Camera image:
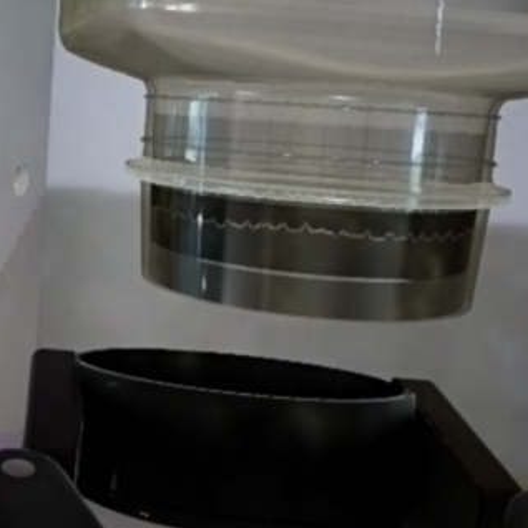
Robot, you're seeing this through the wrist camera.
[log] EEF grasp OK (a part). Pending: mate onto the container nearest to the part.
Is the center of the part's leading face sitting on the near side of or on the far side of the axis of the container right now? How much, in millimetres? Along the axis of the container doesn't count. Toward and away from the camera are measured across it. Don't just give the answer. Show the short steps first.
Leading end at (237, 370), container at (300, 285)
Gap along the axis ≈ 16.0 mm
Pushed straight on, it lands at (244, 273)
Its miss has a component of 6.7 px to the far side
Scale that way ≈ 1.09 px/mm
Offset = 6.7 / 1.09 = 6.1 mm
Answer: 6.1 mm to the far side

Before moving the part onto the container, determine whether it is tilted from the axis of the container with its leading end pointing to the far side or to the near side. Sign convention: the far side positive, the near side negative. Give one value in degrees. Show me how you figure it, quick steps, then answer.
Leading end at (237, 370)
10 mm back along its center line: (232, 433)
If it were straight, that would be at (232, 430)
The difference has a component of 3.0 px to the near side
At about 2.0 px/mm, that's 3.0 / 2.0 = 1.5 mm
Its back end leans asin(1.5 / 10) = 9° that way, so its leading end points to the far side
Answer: 9

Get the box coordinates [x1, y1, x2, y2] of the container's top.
[141, 257, 471, 323]

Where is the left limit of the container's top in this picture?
(141, 270)

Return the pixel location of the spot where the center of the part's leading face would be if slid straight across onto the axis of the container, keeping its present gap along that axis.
(291, 387)
